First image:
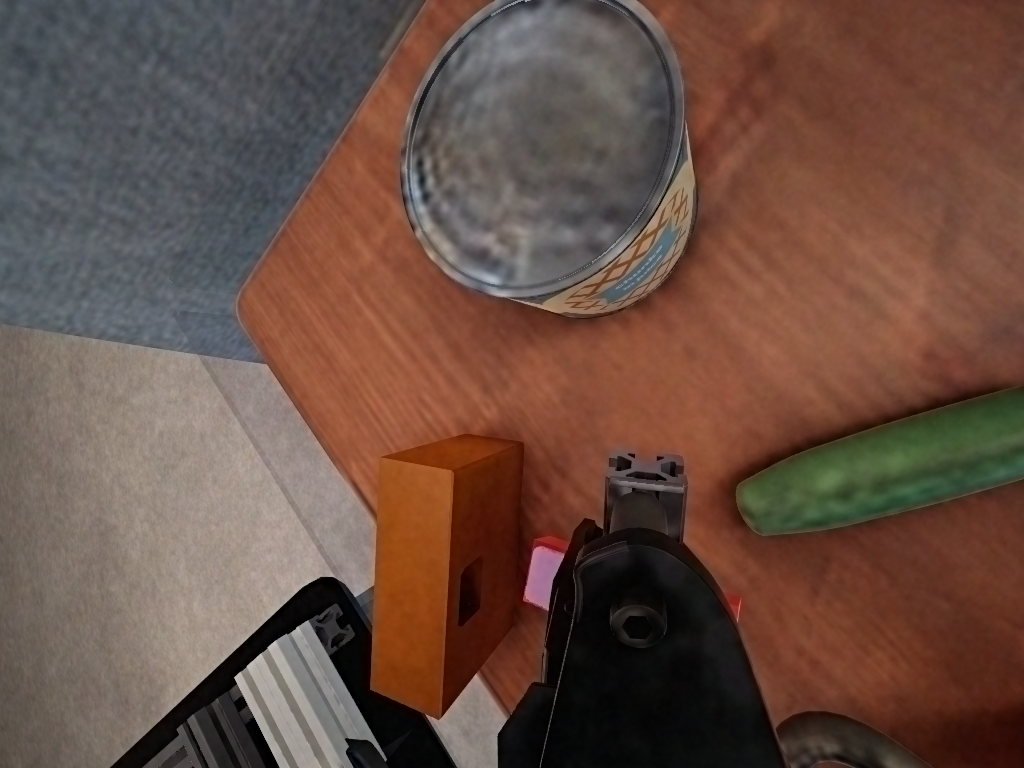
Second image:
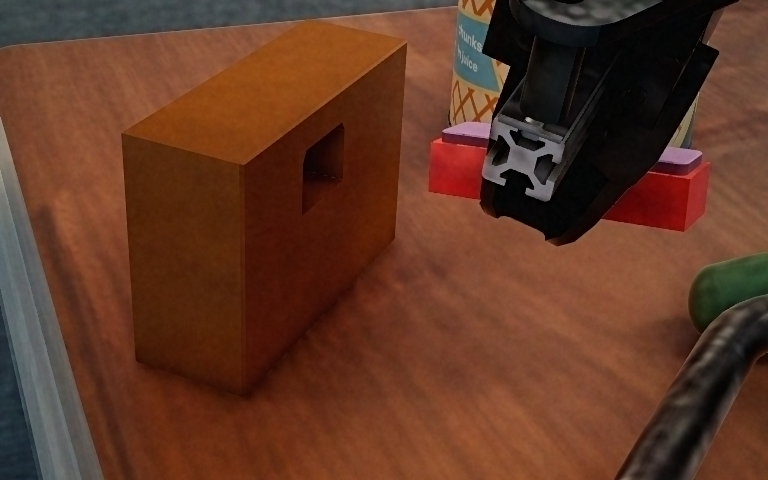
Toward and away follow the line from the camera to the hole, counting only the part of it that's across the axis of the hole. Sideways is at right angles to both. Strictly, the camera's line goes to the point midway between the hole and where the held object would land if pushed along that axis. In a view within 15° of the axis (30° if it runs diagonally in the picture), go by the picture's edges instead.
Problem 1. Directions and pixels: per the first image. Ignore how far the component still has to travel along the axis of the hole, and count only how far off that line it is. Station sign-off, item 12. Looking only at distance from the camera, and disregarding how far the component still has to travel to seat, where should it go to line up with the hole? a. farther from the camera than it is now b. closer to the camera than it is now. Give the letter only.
a
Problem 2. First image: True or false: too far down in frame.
False
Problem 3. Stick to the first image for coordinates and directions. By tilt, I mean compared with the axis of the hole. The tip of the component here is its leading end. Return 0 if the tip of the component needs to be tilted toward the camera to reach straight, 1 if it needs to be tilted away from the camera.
0
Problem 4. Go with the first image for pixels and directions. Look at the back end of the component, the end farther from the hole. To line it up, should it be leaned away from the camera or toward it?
Away
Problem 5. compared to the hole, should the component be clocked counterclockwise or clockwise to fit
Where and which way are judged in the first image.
counterclockwise
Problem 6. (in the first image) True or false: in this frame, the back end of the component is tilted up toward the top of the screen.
False
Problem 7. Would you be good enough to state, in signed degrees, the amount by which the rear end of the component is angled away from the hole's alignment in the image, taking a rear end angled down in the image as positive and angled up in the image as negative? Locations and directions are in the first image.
+5°
